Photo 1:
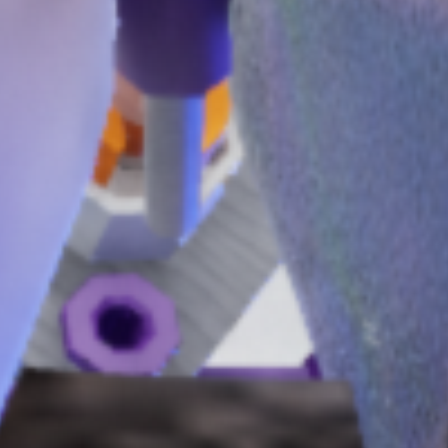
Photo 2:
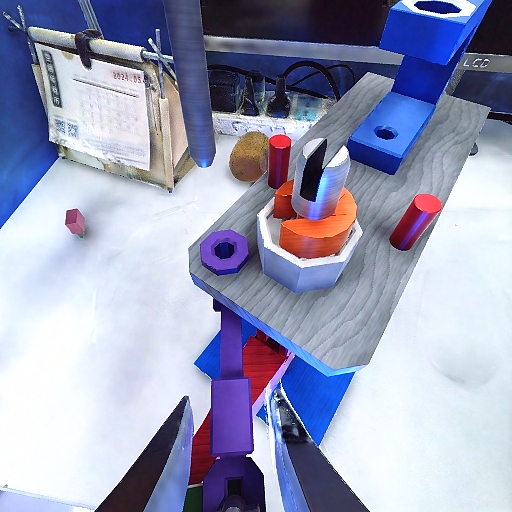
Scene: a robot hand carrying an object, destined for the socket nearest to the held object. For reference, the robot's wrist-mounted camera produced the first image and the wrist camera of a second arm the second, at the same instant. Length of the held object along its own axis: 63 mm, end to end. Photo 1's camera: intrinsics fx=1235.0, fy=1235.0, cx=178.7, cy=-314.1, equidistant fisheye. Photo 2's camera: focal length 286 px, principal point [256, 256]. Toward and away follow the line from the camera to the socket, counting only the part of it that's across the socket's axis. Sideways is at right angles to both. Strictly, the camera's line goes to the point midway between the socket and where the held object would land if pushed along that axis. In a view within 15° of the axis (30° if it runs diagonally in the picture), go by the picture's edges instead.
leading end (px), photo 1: [172, 227]
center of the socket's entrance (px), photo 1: [123, 324]
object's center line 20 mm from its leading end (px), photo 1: [173, 150]
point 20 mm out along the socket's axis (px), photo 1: [154, 272]
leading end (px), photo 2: [204, 165]
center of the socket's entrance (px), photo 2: [224, 248]
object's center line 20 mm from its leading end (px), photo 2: [192, 80]
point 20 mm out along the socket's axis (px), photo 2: [217, 213]
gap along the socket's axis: 0.0372 m
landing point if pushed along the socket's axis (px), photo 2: [220, 244]
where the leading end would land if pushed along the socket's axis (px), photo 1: [111, 332]
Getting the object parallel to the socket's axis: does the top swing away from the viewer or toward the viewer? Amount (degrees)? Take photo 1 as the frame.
7 deg away
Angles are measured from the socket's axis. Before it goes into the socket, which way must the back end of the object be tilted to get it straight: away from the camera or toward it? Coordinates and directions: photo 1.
The back end must be tilted 7° away from the camera.
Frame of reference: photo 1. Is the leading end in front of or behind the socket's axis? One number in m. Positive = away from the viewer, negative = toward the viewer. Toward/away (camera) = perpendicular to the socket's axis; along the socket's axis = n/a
-0.0022
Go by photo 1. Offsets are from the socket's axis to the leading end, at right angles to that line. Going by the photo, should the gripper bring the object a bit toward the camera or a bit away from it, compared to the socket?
A bit away from the camera, 2.2 mm.
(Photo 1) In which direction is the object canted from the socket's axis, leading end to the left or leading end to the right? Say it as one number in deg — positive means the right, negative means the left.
+12
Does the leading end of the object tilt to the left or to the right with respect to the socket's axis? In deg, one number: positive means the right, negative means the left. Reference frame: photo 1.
+12
